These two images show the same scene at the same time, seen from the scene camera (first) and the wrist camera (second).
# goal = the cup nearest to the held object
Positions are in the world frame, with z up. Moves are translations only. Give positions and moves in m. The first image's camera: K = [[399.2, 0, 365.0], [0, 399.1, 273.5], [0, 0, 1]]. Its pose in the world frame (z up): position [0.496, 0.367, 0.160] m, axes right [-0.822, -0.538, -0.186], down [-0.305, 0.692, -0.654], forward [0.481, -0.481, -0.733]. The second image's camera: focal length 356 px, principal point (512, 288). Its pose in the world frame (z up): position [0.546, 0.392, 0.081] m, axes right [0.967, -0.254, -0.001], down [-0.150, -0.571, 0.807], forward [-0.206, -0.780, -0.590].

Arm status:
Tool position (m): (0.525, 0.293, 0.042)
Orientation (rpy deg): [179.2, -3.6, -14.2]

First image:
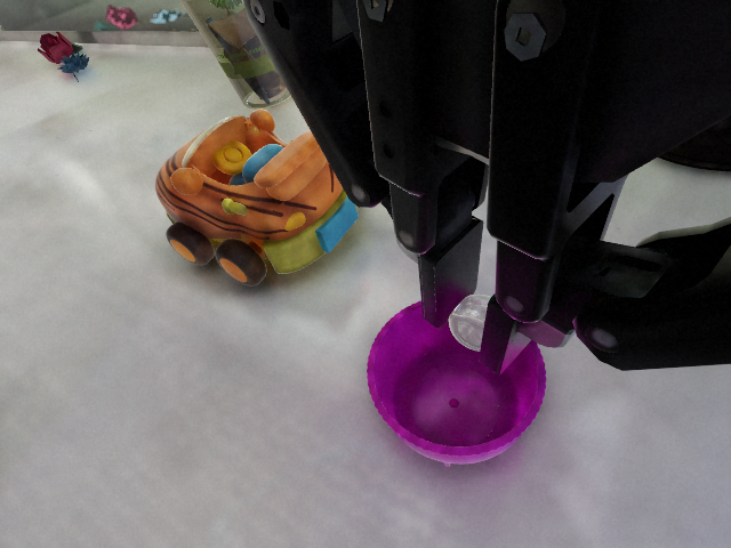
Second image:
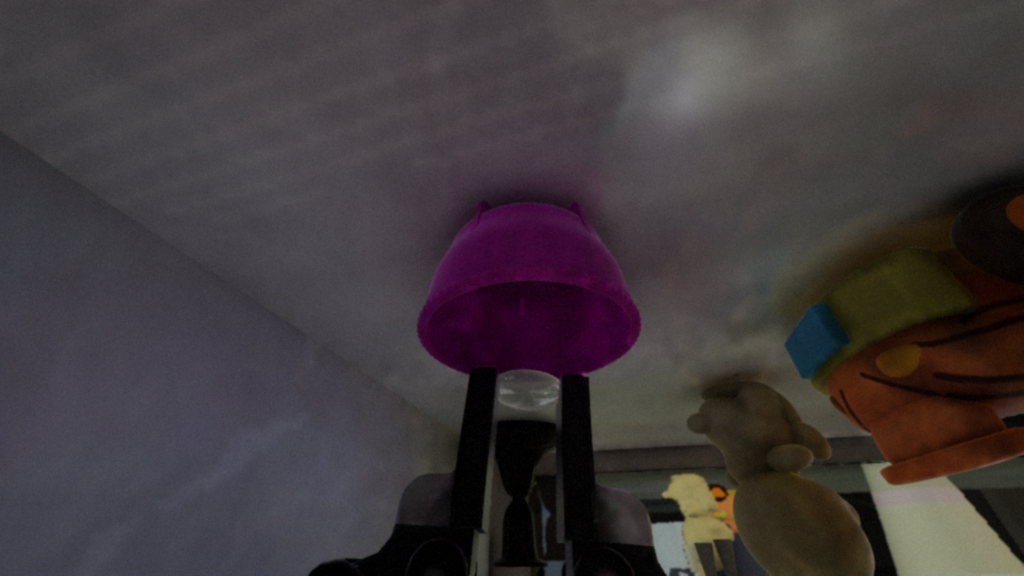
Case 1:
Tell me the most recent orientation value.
[179.2, -3.6, -14.2]

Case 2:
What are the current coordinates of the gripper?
(0.525, 0.293, 0.042)
